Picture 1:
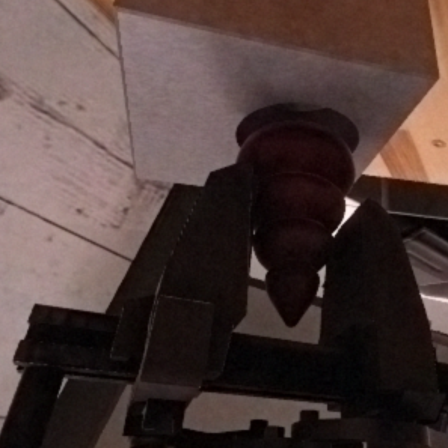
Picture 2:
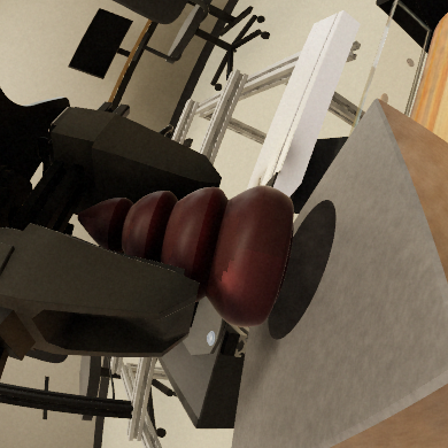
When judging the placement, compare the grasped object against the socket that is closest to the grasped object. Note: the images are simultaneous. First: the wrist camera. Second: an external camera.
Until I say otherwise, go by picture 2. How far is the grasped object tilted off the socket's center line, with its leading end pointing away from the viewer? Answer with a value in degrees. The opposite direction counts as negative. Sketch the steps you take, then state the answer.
If it were straight, the grasped object would be seen about 77° from end-on
It's seen about 81° from end-on
Its rear end leans 81 - 77 = 4° away from the viewer, so its leading end points toward the viewer
So: -4

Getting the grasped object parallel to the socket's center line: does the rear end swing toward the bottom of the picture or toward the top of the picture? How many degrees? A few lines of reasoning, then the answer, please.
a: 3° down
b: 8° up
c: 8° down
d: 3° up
Leading end at [280, 262]
50 mm back along its center line: [87, 218]
If it were straight, that would be at [91, 188]
The difference has a component of 30.1 px toward the bottom of the picture
At about 4.18 px/mm, that's 30.1 / 4.18 = 7.2 mm
Its rear end leans asin(7.2 / 50) = 8° that way, so its leading end points toward the top of the picture
So: b
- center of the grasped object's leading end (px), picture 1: [296, 153]
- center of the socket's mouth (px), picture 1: [297, 140]
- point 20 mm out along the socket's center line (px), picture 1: [296, 200]
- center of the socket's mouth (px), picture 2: [298, 268]
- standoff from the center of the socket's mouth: 4.6 mm
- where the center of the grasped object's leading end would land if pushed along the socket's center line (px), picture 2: [297, 269]
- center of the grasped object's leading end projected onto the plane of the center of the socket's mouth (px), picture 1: [296, 140]
